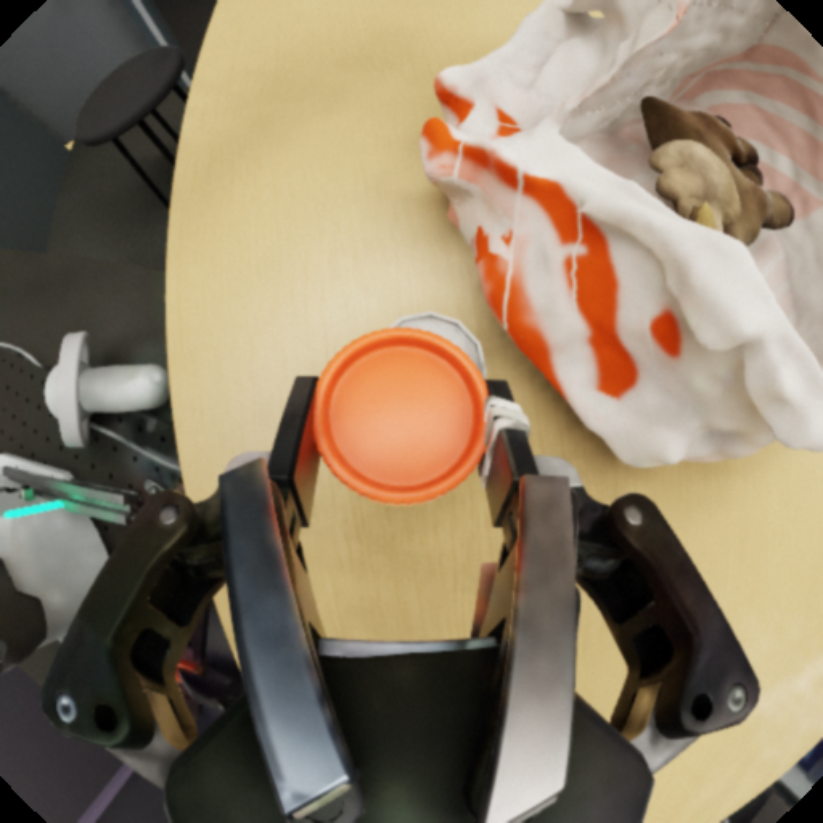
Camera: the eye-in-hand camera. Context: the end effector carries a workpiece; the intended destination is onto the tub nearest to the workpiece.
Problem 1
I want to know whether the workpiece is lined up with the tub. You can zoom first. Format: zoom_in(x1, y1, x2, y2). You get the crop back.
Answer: zoom_in(170, 180, 580, 590)
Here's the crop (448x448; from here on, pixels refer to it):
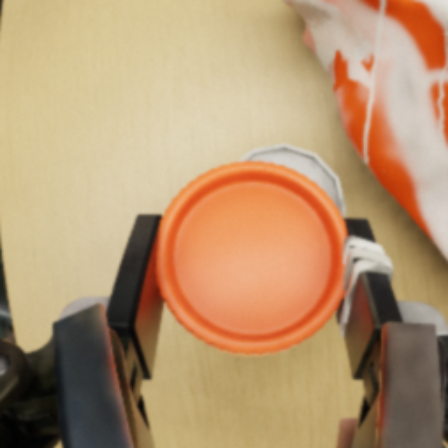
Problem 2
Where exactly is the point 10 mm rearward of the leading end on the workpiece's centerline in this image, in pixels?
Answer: (253, 251)
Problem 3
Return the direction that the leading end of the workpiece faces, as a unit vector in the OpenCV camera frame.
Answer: [-0.05, 0.25, 0.97]
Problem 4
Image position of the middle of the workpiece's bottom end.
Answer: (252, 260)
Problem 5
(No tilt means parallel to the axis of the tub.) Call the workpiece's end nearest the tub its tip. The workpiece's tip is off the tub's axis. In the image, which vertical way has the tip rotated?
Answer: Down
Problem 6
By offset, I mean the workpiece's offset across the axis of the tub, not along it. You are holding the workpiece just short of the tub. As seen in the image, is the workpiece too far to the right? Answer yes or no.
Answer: No
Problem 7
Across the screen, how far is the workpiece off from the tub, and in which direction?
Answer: 9.8 mm to the left
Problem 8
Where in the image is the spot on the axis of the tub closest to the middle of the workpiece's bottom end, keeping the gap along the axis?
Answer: (288, 193)
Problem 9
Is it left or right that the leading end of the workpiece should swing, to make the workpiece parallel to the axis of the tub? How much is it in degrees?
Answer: right, 2°
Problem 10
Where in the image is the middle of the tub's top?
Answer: (281, 206)
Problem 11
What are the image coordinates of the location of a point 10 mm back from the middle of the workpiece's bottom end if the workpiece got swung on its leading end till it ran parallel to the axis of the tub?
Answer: (251, 260)
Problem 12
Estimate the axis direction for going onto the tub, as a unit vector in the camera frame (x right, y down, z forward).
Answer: [-0.02, 0.01, 1.00]
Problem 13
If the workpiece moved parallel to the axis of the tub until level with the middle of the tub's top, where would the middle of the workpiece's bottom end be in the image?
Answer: (253, 259)
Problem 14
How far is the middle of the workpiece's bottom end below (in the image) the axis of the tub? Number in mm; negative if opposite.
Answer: 18.3
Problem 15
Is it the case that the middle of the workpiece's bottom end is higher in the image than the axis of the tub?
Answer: no
